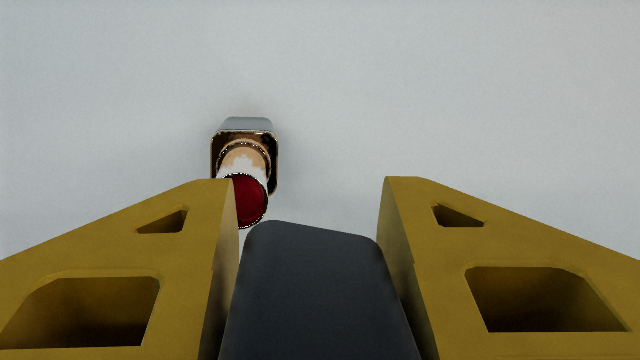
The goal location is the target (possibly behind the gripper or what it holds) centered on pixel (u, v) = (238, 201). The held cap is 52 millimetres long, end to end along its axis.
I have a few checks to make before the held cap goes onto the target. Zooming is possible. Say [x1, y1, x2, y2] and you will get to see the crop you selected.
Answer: [110, 40, 430, 360]
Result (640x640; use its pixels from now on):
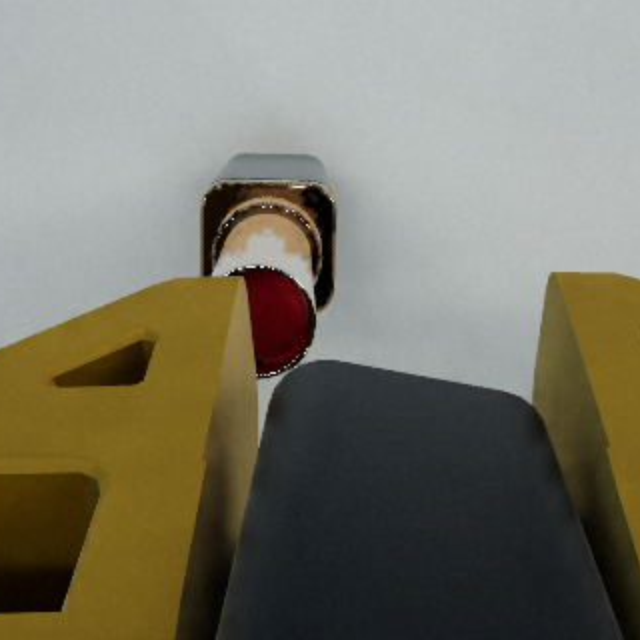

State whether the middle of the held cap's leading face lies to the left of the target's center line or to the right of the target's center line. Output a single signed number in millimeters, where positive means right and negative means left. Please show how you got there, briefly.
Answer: Leading end at [392, 504], target at [257, 322]
Gap along the axis ≈ 31.1 mm
Pushed straight on, it lands at [360, 363]
Its miss has a component of 103.2 px right
Scale that way ≈ 12.85 px/mm
Offset = 103.2 / 12.85 = 8.0 mm
=> 8.0

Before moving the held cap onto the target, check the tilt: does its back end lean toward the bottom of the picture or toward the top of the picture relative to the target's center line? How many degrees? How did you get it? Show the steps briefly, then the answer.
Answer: Leading end at [392, 504]
10 mm back along its center line: [396, 604]
If it were straight, that would be at [410, 584]
The difference has a component of 20.6 px toward the bottom of the picture
At about 20.9 px/mm, that's 20.6 / 20.9 = 1.0 mm
Its back end leans asin(1.0 / 10) = 6° that way, so its leading end points toward the top of the picture
=> 6° down

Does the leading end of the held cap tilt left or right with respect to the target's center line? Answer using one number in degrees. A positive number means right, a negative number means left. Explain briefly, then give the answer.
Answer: Leading end at [392, 504]
10 mm back along its center line: [396, 604]
If it were straight, that would be at [410, 584]
The difference has a component of 13.9 px left
At about 22.2 px/mm, that's 13.9 / 22.2 = 0.6 mm
Its back end leans asin(0.6 / 10) = 3° that way, so its leading end points right
=> 3

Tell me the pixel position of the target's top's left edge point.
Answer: [196, 323]

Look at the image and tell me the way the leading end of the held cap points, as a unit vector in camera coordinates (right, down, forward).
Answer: [-0.04, -0.27, 0.96]

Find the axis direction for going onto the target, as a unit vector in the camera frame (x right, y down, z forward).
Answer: [-0.10, -0.17, 0.98]

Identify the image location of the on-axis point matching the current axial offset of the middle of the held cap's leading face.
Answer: [237, 447]
